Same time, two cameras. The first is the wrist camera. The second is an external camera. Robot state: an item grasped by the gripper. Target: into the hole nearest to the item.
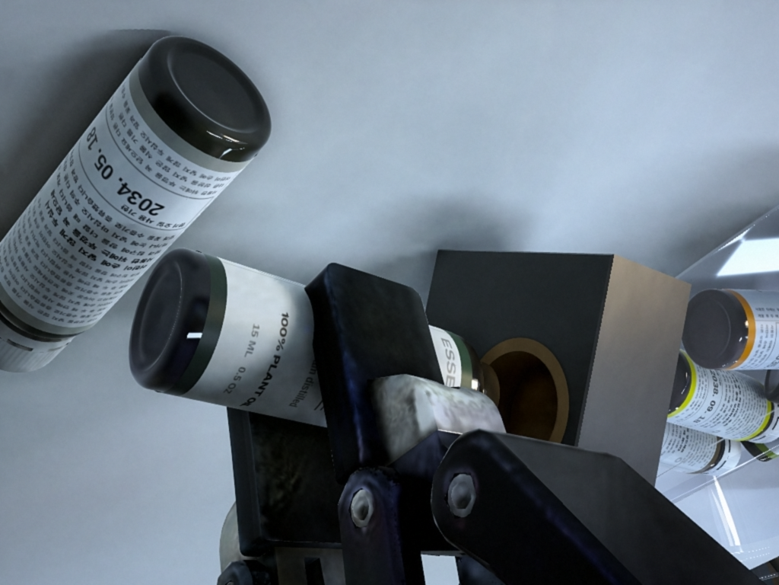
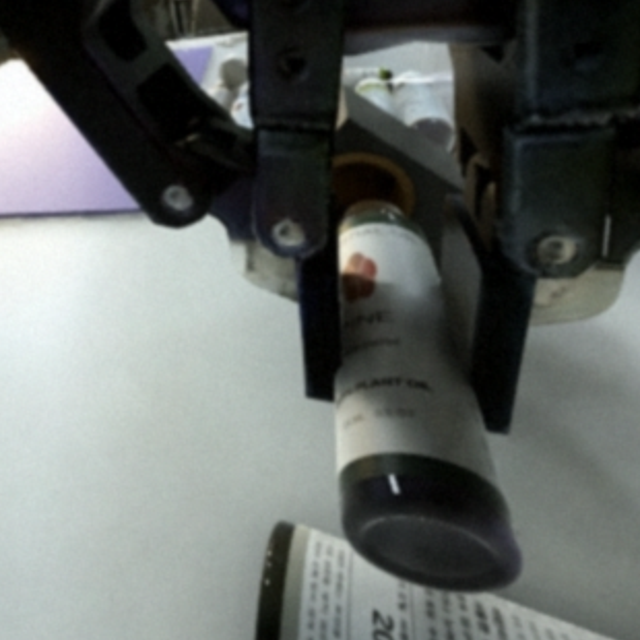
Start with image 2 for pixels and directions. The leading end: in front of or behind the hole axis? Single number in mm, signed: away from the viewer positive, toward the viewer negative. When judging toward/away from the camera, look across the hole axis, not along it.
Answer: 3.3
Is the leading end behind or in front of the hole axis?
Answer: behind
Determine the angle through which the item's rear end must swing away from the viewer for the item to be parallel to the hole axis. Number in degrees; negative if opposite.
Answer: -4
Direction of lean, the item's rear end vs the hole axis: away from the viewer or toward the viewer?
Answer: away
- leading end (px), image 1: (472,398)
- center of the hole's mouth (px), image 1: (512,408)
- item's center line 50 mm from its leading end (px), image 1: (263,343)
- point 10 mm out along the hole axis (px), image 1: (478,401)
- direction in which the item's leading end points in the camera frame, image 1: [0.78, 0.27, 0.56]
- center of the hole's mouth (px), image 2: (358,198)
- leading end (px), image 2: (373,222)
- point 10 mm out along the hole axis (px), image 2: (361,219)
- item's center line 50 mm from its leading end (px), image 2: (403,408)
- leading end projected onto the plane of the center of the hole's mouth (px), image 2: (370,206)
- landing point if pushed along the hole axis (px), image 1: (497,403)
